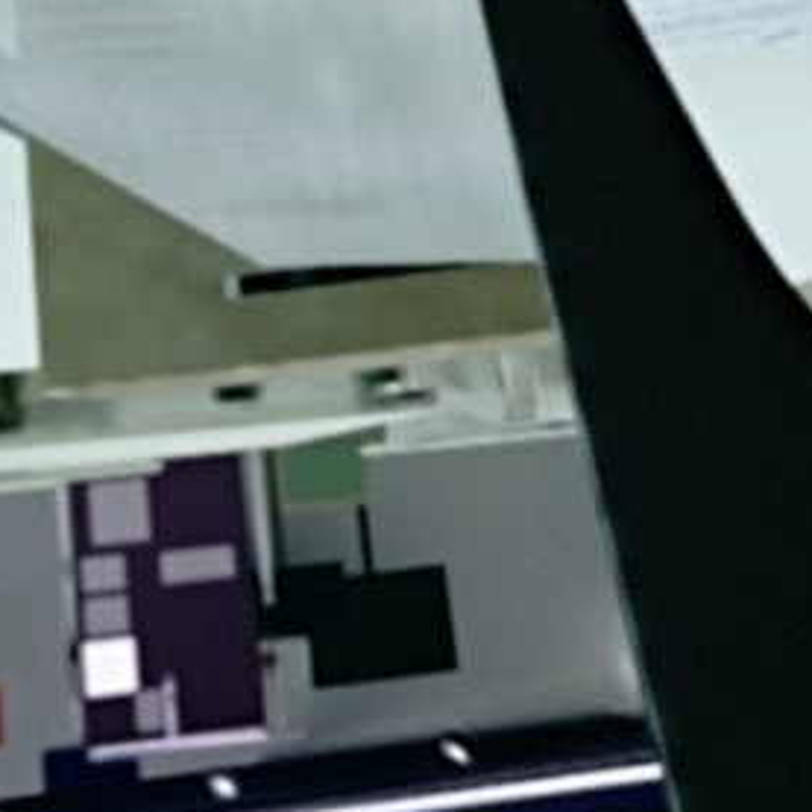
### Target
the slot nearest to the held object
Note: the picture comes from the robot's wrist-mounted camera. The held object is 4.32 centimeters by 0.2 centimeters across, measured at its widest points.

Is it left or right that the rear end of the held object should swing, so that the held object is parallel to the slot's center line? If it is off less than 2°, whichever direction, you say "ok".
ok
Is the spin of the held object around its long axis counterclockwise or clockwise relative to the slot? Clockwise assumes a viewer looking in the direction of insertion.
clockwise
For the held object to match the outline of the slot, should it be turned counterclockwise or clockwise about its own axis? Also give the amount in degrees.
6° counterclockwise
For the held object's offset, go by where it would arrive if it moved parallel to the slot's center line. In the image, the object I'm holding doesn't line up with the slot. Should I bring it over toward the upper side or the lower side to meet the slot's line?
lower
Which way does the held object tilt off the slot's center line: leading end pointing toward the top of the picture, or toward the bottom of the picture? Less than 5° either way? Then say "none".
none
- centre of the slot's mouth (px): (377, 267)
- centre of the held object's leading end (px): (402, 256)
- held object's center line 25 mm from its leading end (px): (380, 233)
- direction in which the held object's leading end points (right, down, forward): [0.23, 0.25, 0.94]
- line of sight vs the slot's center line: 11°
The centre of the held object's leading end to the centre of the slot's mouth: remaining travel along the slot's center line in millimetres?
Can't tell exactly when looking along the axis: about 0 to 23 mm. A side view would settle it.
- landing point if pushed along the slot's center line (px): (404, 258)
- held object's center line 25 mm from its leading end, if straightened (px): (376, 234)
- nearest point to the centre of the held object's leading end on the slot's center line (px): (374, 265)
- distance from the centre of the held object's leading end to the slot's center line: 4.5 mm
